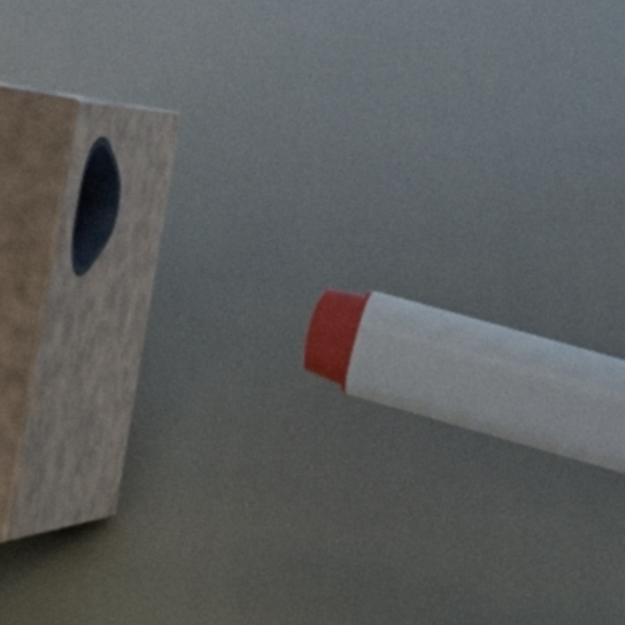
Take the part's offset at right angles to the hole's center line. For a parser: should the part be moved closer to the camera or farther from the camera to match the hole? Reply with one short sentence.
It should be moved farther from the camera.

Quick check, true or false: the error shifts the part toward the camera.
True

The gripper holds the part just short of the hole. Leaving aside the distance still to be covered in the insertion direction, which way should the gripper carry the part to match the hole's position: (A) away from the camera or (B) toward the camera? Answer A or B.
A

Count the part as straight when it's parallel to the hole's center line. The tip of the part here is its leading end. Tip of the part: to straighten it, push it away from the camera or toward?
Away

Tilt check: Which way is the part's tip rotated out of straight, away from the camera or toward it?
The tip is rotated 3° toward the camera.

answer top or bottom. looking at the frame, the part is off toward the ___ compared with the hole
bottom

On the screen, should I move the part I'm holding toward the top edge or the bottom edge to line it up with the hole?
top

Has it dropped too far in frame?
Yes

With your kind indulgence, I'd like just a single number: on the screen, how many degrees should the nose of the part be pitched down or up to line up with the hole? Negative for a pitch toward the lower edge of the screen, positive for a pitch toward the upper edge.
-5°
